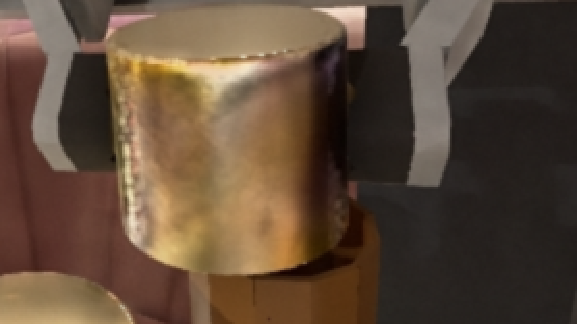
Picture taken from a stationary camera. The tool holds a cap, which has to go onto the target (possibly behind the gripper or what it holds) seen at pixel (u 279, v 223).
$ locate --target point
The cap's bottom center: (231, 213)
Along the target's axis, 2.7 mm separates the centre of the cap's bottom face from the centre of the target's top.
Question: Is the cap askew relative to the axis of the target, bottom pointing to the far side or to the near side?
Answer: near side
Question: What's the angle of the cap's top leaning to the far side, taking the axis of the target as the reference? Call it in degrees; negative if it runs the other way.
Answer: 3
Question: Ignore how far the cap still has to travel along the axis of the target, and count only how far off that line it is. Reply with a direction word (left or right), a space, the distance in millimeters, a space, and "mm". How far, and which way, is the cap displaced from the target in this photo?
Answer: left 8.5 mm
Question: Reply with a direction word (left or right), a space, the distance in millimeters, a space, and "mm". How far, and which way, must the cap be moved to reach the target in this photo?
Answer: right 8.5 mm
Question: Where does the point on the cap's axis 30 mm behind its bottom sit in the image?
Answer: (224, 54)
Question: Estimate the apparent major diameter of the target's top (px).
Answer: 195 px
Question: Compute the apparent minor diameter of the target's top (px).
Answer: 103 px
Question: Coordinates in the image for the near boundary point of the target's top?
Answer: (283, 282)
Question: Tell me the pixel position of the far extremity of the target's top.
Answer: (276, 177)
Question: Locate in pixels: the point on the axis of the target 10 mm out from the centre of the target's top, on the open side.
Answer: (279, 175)
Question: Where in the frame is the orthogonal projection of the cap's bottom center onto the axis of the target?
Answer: (279, 210)
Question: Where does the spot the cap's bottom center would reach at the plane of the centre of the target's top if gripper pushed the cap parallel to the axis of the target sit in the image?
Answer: (232, 225)
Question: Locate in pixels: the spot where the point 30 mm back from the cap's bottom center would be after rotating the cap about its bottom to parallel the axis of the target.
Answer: (227, 57)
